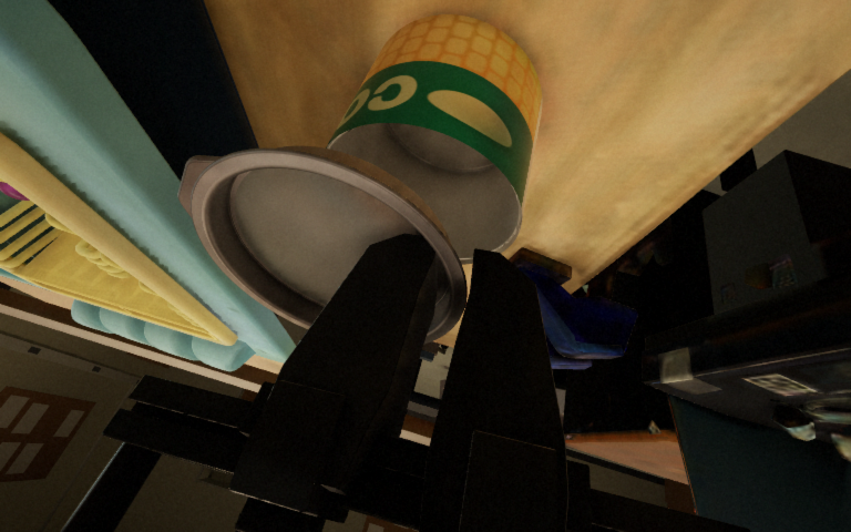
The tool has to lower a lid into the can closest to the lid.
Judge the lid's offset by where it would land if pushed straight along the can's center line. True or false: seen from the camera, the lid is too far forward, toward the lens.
True
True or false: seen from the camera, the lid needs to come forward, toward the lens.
False
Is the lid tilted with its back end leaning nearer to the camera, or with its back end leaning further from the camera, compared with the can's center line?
Nearer
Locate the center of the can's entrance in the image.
(418, 205)
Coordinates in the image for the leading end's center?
(343, 249)
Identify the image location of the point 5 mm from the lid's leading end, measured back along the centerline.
(336, 264)
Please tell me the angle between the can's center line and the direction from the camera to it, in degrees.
53
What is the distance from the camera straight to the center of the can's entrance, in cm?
11.9 cm
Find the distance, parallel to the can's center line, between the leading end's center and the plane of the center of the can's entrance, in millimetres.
30.2 mm
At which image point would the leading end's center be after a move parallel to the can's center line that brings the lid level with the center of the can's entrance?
(382, 162)
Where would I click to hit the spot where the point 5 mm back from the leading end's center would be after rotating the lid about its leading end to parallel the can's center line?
(336, 266)
